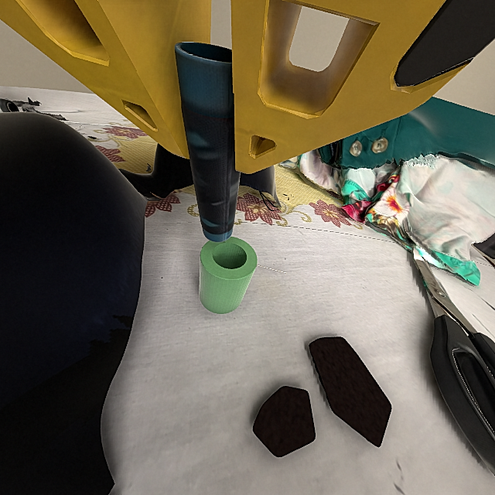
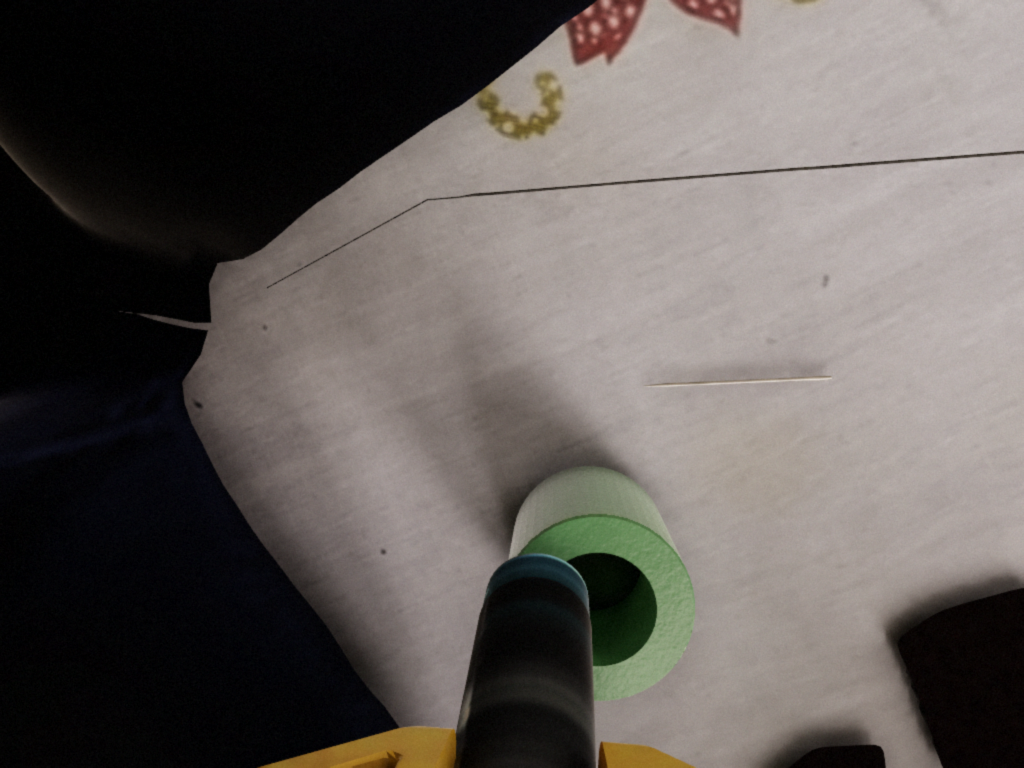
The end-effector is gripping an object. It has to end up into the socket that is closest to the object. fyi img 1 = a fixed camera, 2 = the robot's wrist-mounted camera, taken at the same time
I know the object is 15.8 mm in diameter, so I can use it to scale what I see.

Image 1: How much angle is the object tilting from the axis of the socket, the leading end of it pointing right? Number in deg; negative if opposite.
4
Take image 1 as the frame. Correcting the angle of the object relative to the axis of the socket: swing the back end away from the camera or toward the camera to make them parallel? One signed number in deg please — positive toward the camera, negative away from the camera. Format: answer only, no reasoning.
-14
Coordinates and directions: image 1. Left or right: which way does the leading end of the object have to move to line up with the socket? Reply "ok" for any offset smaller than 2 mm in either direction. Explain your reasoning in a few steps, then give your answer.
Leading end at (218, 230), socket at (229, 254)
Gap along the axis ≈ 9.5 mm
Pushed straight in, it lands at (216, 243)
Its miss has a component of 15.3 px left
Scale that way ≈ 1.89 px/mm
Offset = 15.3 / 1.89 = 8.1 mm
Final answer: right
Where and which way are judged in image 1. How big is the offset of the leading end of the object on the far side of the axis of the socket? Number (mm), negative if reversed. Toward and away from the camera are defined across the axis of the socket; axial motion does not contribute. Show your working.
Image 1: leading end at (218, 230), socket at (229, 254)
Image 2: leading end at (537, 597), socket at (598, 609)
Let g be the gap along the axis, d the offset away from image 1's camera, and s the offset to the right in image 1
s ≈ -8.1 mm
In image 1 it looks 11.0 mm out along the axis: 0.67 g + 0.74 d + 0.05 s = 11.0
In image 2 it looks -2.7 mm out along the axis: 0.35 g - 0.94 d - 0.05 s = -2.7
Solving: g = 9.5 mm, d = 6.8 mm
Final answer: 6.8
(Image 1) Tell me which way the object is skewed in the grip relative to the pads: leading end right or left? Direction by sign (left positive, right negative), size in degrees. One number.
0
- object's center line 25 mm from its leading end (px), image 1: (217, 189)
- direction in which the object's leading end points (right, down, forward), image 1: [-0.14, 0.52, 0.84]
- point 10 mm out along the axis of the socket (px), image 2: (601, 634)
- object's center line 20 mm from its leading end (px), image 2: (529, 689)
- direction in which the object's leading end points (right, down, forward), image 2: [0.07, -0.34, 0.94]
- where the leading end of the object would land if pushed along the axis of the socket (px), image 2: (538, 576)
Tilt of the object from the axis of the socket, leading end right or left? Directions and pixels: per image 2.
right
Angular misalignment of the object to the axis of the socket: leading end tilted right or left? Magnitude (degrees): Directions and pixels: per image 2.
2 degrees right
